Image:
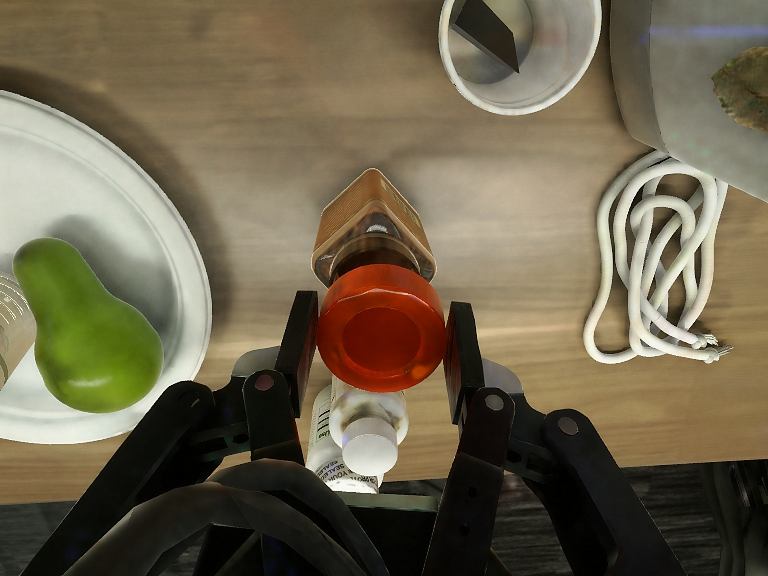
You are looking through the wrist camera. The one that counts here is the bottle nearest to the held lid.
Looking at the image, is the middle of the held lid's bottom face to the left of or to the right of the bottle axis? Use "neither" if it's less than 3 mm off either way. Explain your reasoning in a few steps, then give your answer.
Leading end at [382, 319], bottle at [376, 291]
Gap along the axis ≈ 19.6 mm
Pushed straight on, it lands at [380, 294]
Its miss has a component of 3.7 px to the right
Scale that way ≈ 2.54 px/mm
Offset = 3.7 / 2.54 = 1.5 mm
Answer: neither

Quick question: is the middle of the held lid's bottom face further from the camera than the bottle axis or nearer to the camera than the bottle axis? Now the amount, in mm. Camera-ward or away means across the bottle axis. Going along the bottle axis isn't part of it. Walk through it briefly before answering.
Leading end at [382, 319], bottle at [376, 291]
Gap along the axis ≈ 19.6 mm
Pushed straight on, it lands at [380, 294]
Its miss has a component of 4.0 px further from the camera
Scale that way ≈ 2.28 px/mm
Offset = 4.0 / 2.28 = 1.8 mm
Answer: 1.8 mm further
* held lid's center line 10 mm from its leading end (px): [381, 334]
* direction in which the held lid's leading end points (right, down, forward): [0.01, -0.48, 0.87]
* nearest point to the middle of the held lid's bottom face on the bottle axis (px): [377, 315]
